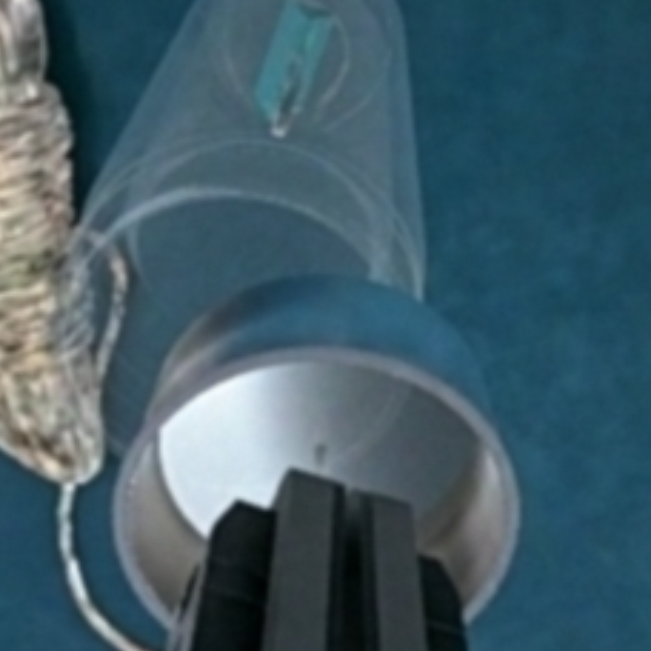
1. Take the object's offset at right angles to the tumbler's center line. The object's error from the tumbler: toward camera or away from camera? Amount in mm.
Toward camera, 9 mm.
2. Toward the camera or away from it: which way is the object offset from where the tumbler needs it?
Toward
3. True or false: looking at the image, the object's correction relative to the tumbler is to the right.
False
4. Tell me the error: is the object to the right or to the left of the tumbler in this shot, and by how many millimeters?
To the right, 15 millimeters
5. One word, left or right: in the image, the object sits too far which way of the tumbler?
right
